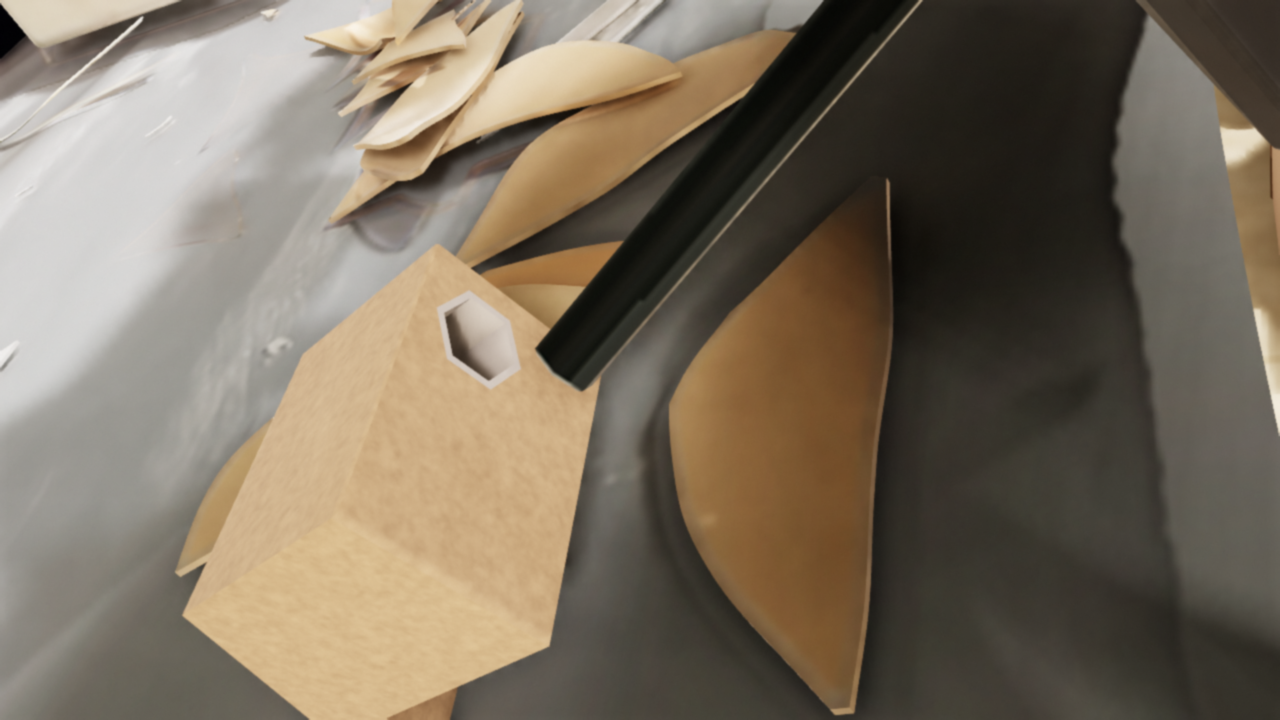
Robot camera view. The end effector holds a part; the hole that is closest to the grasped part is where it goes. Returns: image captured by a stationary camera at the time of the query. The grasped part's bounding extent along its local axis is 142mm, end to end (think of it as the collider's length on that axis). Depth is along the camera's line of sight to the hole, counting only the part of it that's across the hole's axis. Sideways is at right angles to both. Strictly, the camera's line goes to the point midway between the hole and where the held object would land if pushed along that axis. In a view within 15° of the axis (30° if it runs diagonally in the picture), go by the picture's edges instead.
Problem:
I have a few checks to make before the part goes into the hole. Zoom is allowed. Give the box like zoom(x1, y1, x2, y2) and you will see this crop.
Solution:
zoom(320, 210, 760, 650)
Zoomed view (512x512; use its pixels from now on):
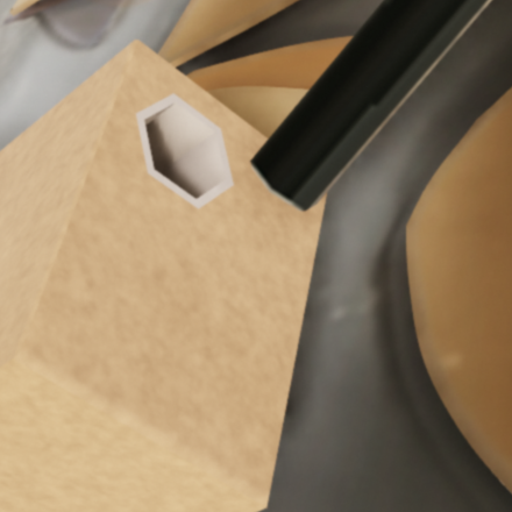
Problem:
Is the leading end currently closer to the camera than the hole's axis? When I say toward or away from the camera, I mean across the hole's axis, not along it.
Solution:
Yes
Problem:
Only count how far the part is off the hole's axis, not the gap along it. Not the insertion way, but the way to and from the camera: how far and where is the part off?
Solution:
4.7 mm too close to the camera
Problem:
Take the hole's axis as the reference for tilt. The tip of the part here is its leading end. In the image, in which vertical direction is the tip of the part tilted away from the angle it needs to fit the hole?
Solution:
Down
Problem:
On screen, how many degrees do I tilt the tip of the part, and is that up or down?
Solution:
15.1°, up
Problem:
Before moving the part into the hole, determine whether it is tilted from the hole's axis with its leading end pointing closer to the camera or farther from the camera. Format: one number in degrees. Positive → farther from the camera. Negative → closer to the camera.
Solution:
-19.9
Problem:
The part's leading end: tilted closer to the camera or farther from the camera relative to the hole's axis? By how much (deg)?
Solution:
19.9 deg closer
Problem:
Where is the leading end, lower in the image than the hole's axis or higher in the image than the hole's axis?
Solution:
Lower
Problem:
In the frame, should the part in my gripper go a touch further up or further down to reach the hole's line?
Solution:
up
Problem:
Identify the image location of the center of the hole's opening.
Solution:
(185, 150)
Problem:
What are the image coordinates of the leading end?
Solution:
(280, 187)
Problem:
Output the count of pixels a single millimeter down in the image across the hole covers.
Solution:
8.8
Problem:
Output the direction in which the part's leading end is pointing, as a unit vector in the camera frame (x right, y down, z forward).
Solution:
[-0.63, 0.73, 0.26]
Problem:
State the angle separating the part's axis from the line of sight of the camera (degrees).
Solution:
72.0
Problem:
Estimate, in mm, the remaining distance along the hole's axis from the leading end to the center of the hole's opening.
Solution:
11.8 mm
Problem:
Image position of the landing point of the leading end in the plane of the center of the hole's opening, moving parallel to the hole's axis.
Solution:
(209, 232)
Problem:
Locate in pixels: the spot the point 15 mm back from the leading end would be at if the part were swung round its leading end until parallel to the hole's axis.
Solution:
(379, 122)
